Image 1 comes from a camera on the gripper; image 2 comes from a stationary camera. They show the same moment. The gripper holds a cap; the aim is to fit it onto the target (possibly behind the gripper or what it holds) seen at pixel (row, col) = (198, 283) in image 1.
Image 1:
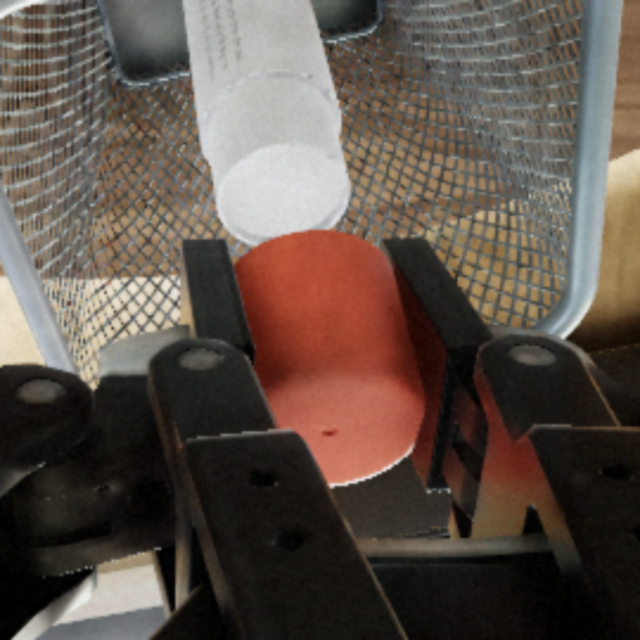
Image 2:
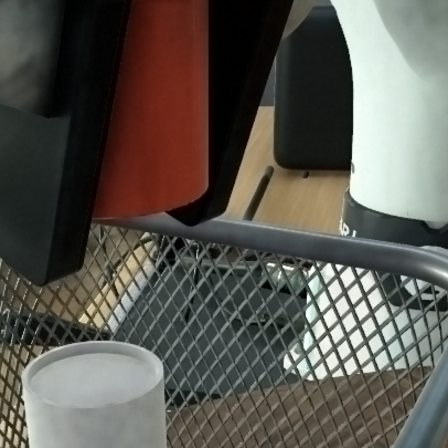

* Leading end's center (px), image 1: [306, 297]
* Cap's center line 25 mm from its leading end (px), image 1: [329, 426]
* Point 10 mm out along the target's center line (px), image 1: [290, 236]
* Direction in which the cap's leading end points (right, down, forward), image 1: [-0.02, -0.74, 0.67]
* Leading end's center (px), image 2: [112, 189]
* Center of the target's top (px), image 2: [92, 371]
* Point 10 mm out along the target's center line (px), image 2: [87, 315]
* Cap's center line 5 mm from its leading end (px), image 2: [110, 154]
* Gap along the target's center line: 31 mm
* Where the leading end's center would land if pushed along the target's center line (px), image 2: [124, 380]
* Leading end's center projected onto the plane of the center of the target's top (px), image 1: [280, 170]

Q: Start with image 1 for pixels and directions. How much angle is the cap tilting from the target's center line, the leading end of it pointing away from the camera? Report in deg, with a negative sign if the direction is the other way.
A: +1

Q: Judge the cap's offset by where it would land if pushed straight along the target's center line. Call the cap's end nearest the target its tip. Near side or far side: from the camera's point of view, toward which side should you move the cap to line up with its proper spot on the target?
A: Far side

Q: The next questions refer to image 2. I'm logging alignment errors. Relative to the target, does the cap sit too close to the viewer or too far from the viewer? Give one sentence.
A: It sits too close to the viewer.

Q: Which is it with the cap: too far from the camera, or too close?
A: Too close to the camera, 4 mm.
